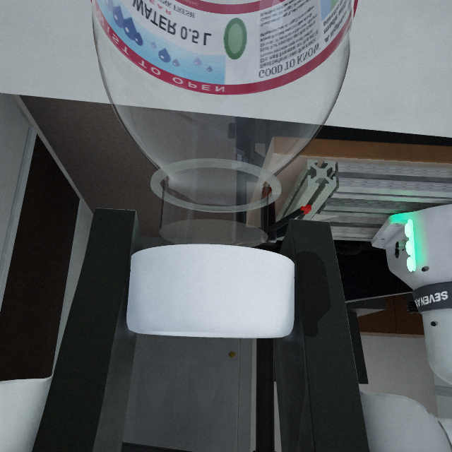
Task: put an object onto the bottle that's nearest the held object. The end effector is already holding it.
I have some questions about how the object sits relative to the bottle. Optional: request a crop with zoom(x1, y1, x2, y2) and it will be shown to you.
zoom(60, 90, 330, 360)
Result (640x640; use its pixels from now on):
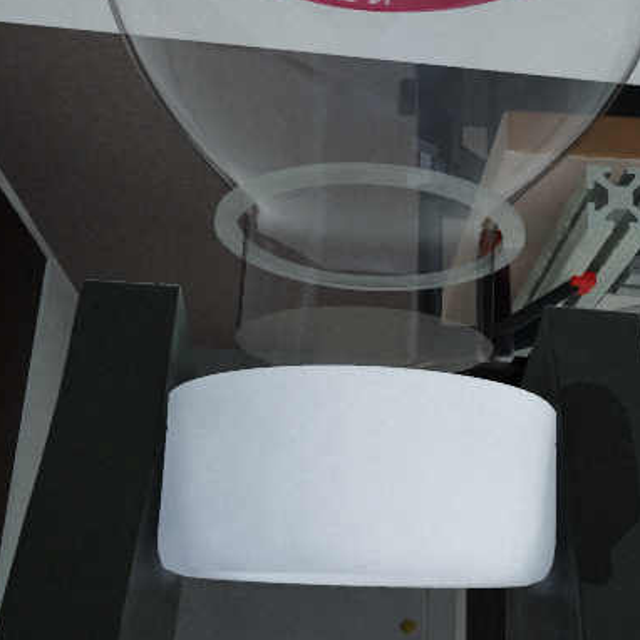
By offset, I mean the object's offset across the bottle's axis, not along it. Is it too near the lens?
Yes
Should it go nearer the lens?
No
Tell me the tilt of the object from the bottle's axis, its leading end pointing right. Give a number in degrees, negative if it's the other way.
-1
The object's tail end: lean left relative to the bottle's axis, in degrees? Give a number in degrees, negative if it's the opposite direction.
-1
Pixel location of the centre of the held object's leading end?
(361, 412)
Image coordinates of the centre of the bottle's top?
(364, 347)
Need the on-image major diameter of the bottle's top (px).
258 px
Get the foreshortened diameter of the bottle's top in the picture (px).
72 px
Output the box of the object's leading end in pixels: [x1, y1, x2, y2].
[160, 363, 559, 446]
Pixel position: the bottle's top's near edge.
(366, 305)
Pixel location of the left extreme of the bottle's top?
(234, 340)
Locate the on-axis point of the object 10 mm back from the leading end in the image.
(355, 554)
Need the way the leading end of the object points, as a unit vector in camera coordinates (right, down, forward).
[0.03, -0.96, 0.29]
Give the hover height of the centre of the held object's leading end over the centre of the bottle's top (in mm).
9 mm
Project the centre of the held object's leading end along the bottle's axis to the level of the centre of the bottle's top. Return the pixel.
(366, 301)
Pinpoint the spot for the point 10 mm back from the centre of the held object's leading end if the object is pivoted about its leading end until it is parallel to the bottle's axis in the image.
(353, 554)
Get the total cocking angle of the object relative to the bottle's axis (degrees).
1°
